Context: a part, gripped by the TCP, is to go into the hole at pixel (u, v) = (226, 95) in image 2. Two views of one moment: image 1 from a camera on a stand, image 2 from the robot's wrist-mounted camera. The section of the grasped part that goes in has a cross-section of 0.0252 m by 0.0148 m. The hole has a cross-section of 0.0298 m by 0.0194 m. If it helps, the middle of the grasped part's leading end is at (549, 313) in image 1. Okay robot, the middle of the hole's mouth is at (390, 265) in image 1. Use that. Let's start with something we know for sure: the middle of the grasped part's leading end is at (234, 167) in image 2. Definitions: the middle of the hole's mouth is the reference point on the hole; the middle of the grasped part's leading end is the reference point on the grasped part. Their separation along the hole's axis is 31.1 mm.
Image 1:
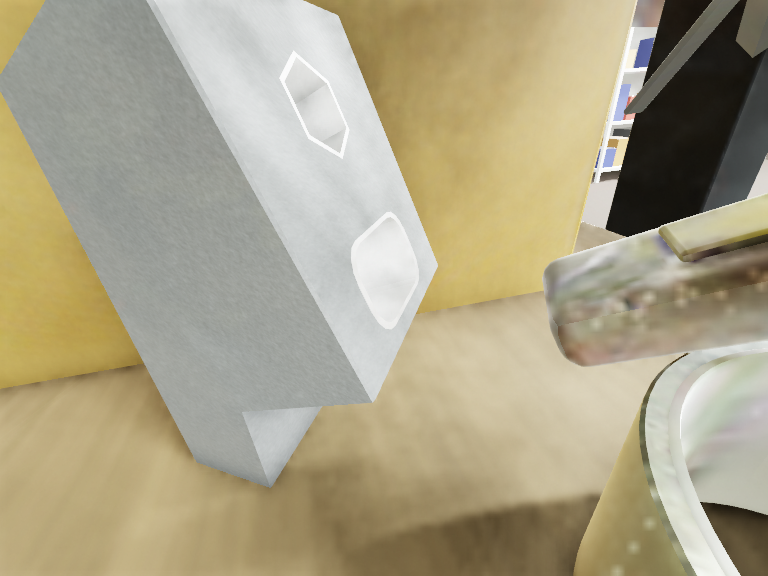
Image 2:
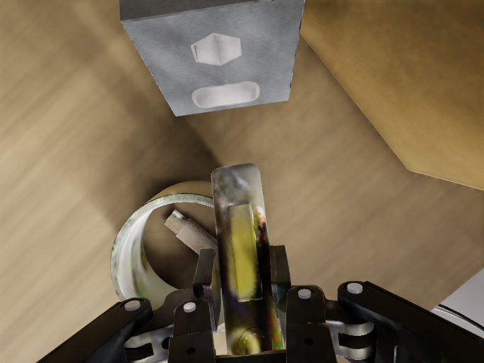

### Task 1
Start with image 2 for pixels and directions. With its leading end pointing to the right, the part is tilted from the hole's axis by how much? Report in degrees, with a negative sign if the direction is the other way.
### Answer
+0.7
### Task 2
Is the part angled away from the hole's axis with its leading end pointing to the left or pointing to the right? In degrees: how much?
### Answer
right, 0.7°
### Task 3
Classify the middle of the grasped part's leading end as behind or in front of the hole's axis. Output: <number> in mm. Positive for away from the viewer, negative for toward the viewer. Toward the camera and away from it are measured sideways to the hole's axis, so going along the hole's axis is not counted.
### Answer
+20
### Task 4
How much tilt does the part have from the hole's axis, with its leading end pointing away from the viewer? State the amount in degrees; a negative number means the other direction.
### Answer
+4.8
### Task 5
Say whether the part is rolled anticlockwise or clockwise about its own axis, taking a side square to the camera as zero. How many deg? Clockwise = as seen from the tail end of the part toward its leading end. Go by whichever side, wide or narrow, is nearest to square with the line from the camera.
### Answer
anticlockwise, 9.3°
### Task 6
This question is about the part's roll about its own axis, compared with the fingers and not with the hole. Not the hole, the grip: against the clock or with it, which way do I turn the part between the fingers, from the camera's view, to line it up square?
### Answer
with
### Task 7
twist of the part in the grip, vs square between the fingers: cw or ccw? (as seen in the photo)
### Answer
ccw
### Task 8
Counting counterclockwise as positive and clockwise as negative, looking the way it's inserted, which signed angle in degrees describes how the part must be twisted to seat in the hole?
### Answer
-6.8°
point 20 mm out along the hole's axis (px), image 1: (471, 242)
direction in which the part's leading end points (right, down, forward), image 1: [-0.81, 0.29, 0.50]
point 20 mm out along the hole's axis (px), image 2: (231, 133)
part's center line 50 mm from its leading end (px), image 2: (245, 263)
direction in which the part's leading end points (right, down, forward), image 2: [-0.11, -0.94, 0.32]
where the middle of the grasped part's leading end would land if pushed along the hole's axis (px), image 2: (227, 113)
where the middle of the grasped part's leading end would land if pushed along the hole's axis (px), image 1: (420, 335)
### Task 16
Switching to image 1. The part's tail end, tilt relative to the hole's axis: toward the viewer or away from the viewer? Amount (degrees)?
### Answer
toward, 2.5°
